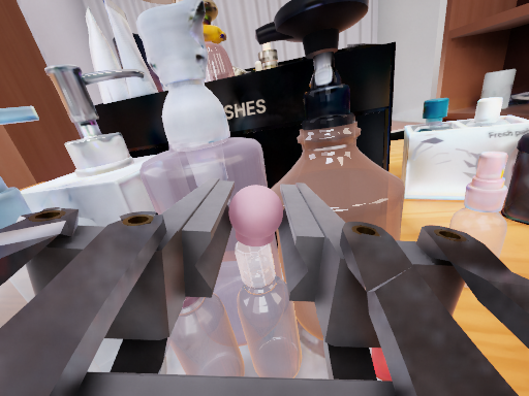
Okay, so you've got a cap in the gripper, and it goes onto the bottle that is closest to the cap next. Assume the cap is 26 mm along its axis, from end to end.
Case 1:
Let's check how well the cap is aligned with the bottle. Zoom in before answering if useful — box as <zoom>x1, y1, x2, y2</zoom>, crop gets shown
<zoom>180, 170, 290, 280</zoom>
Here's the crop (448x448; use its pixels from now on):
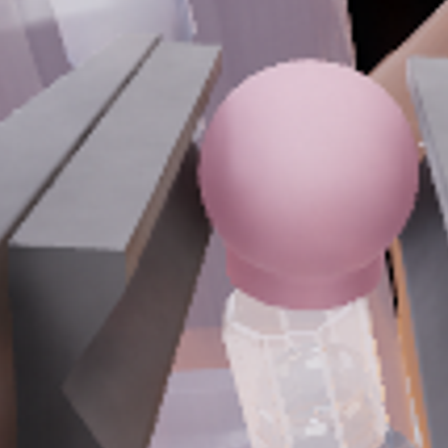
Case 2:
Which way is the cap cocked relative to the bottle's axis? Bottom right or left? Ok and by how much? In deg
12.7 deg left
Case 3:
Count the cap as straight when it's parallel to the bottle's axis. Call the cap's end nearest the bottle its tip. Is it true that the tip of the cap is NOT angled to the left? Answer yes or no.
no
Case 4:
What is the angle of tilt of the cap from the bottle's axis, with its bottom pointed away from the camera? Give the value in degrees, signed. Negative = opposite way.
3.5
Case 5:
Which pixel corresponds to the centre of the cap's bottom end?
(304, 264)
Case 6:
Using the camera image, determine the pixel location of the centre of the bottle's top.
(293, 296)
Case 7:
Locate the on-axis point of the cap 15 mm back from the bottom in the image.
(310, 154)
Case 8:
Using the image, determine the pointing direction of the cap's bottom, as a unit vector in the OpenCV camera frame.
[-0.06, 0.91, 0.41]
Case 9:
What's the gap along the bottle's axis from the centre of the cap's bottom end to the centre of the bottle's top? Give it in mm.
4.3 mm
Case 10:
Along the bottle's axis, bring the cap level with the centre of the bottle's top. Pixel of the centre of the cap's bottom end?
(310, 293)
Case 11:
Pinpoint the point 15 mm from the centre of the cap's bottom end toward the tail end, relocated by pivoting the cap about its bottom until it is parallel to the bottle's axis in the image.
(280, 154)
